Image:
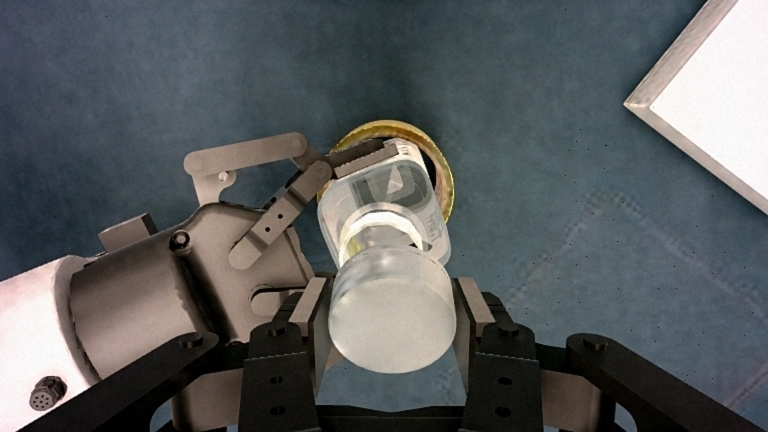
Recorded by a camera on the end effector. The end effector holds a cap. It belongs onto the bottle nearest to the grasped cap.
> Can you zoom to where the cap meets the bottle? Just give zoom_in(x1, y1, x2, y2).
zoom_in(250, 180, 480, 410)
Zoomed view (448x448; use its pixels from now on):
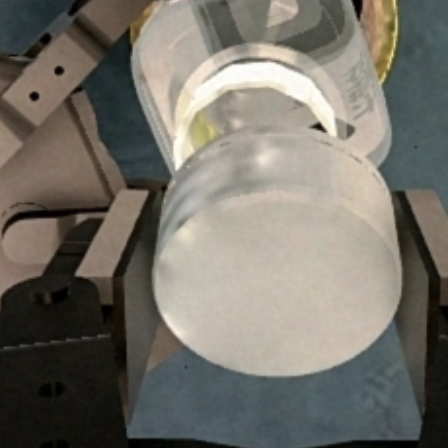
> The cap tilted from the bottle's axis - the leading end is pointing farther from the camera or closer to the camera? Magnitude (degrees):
Closer, 14 degrees
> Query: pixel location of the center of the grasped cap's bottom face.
(277, 220)
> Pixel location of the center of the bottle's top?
(256, 160)
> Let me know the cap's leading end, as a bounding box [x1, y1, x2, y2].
[163, 122, 393, 306]
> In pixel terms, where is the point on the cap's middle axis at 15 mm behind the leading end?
(276, 278)
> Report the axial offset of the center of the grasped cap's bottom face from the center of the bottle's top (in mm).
29.0 mm
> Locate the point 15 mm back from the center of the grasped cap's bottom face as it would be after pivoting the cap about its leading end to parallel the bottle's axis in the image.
(276, 259)
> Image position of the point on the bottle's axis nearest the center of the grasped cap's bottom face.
(250, 219)
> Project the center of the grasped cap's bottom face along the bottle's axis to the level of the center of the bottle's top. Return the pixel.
(278, 161)
